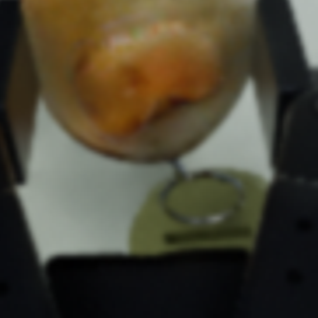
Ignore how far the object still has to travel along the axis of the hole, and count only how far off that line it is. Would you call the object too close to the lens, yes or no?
No
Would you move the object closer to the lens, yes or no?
Yes
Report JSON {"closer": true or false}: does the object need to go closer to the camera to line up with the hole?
{"closer": true}
